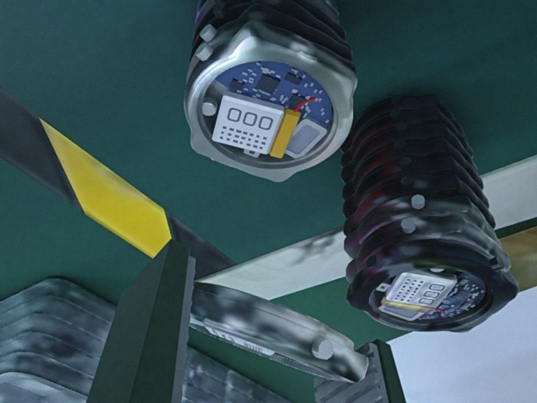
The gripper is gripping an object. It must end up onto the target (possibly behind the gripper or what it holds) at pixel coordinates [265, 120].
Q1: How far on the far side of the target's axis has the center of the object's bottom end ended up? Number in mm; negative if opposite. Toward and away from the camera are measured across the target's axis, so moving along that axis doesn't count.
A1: 23
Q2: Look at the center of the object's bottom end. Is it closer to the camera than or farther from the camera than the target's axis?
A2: farther
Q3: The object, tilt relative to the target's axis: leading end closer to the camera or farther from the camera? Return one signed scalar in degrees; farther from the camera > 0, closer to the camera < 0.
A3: -21
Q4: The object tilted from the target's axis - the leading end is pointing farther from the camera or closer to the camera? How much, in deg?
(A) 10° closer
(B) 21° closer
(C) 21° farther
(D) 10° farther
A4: B
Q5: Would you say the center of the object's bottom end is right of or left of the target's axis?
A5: right
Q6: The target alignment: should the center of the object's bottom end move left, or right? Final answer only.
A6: left
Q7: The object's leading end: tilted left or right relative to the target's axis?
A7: right
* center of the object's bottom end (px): (271, 312)
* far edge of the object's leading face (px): (274, 324)
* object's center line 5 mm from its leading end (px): (264, 332)
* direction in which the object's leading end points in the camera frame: [0.34, -0.89, 0.30]
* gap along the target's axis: 44 mm
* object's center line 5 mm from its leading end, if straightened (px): (269, 331)
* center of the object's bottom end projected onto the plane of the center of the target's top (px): (284, 181)
